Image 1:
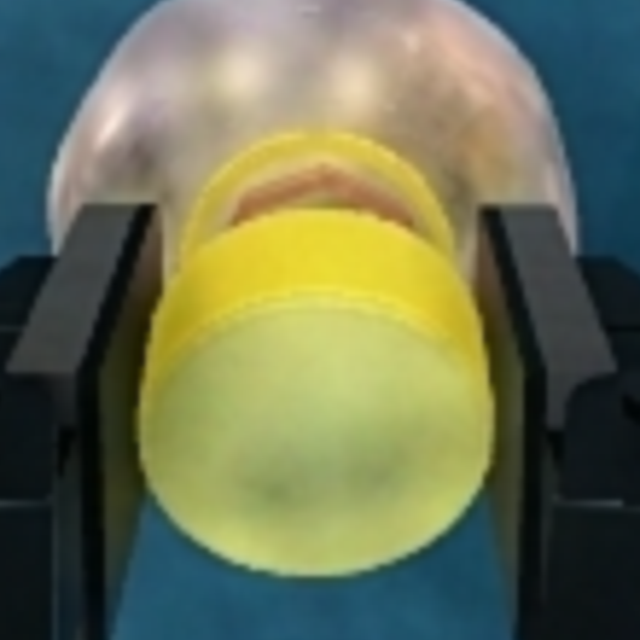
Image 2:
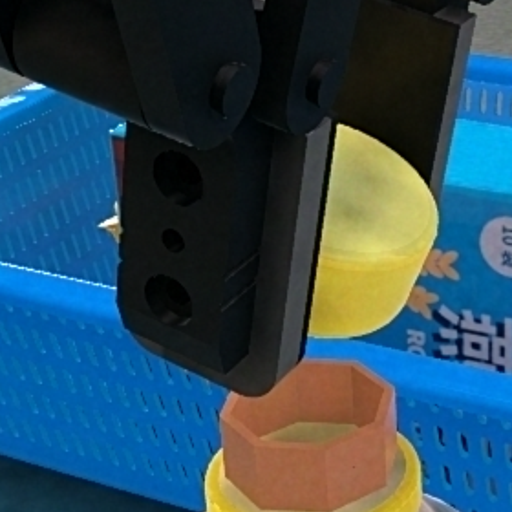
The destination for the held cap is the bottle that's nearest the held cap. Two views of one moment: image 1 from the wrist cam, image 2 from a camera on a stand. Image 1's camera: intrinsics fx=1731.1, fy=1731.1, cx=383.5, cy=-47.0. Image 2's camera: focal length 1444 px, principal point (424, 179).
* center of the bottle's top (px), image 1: (318, 294)
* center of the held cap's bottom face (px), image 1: (316, 343)
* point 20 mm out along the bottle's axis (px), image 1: (320, 336)
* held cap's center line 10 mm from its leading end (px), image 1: (316, 416)
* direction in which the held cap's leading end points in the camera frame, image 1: [-0.04, -0.41, 0.91]
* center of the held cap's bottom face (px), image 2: (298, 263)
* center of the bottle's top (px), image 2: (308, 401)
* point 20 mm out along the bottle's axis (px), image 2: (298, 270)
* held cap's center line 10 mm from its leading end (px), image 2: (322, 204)
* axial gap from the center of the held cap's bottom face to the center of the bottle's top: 21.3 mm
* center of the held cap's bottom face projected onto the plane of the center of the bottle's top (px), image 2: (308, 403)
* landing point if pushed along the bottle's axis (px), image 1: (314, 297)

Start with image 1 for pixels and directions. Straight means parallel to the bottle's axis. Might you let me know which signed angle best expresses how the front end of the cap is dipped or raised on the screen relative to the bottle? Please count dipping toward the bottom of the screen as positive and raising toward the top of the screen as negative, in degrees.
-24°

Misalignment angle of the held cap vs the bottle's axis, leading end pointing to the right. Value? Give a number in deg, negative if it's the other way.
0

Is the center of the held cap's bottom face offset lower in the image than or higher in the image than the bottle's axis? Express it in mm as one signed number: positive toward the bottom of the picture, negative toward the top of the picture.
+0.3

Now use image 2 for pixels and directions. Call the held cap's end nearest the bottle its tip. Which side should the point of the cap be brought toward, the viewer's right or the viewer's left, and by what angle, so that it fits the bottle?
The viewer's right, 20°

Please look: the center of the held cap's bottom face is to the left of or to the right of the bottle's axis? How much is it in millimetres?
0.0 mm
